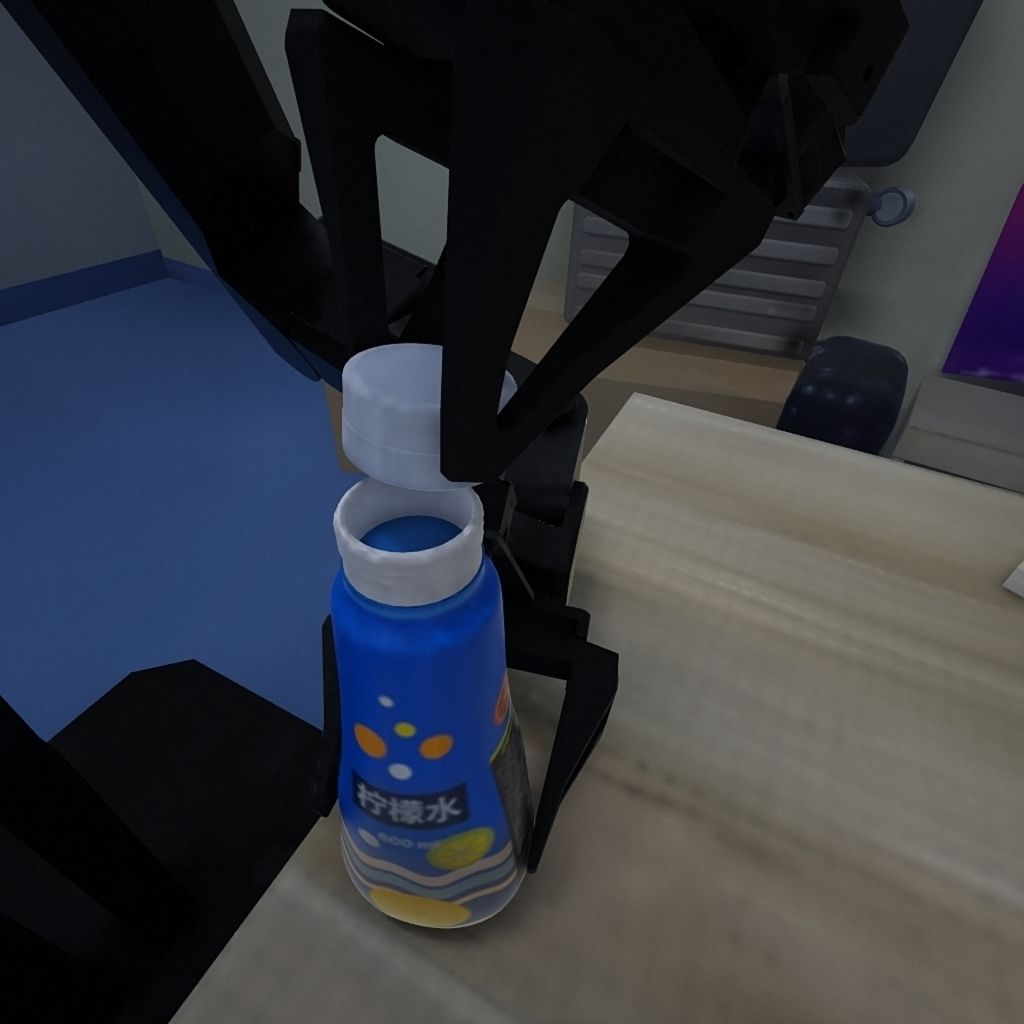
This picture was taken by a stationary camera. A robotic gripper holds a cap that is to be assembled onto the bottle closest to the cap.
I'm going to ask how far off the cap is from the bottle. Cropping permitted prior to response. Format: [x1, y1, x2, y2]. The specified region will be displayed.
[270, 320, 540, 590]
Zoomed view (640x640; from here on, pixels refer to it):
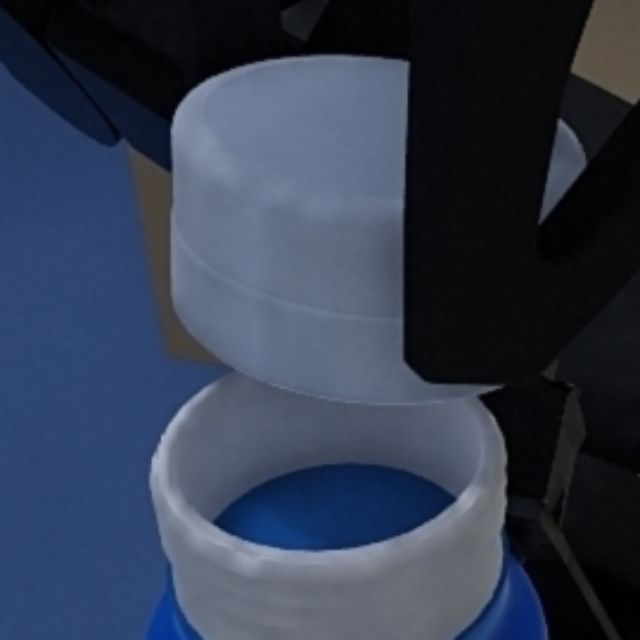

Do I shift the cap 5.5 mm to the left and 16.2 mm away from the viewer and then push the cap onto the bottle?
Not yet. That move goes the wrong way. Swing the cap's top 7° to the left and 4° toward the viewer, pivoting on its lower end. Move the cap 5.5 mm to the left and 16.2 mm toward the viewer. Then push it straight on.
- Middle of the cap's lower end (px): (372, 302)
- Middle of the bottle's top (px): (329, 445)
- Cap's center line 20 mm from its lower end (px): (385, 124)
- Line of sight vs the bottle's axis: 51°
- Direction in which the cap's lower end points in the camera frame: [-0.15, 0.82, 0.56]
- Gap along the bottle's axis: 6.0 mm
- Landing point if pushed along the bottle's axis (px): (375, 348)
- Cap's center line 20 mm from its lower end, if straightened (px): (361, 130)
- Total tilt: 8°
